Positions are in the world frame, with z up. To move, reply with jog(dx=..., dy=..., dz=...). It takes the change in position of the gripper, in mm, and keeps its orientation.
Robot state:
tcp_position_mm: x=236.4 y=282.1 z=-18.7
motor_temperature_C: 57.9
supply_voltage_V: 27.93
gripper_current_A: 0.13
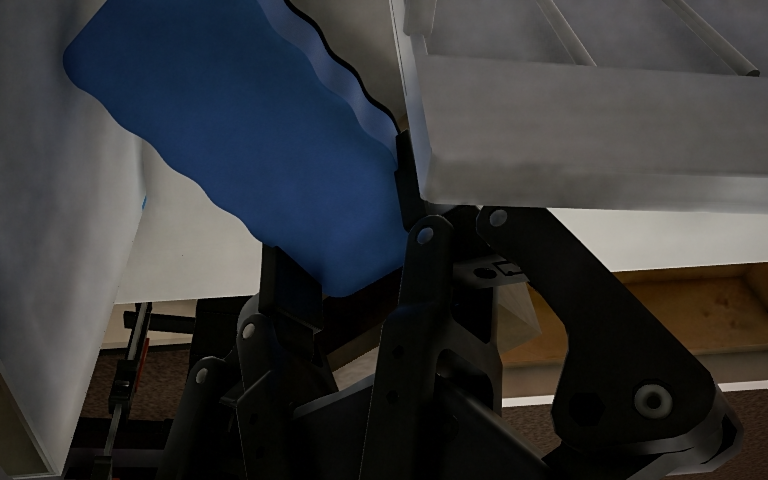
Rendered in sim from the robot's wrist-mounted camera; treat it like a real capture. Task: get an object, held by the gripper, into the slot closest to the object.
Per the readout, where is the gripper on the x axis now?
236.4 mm
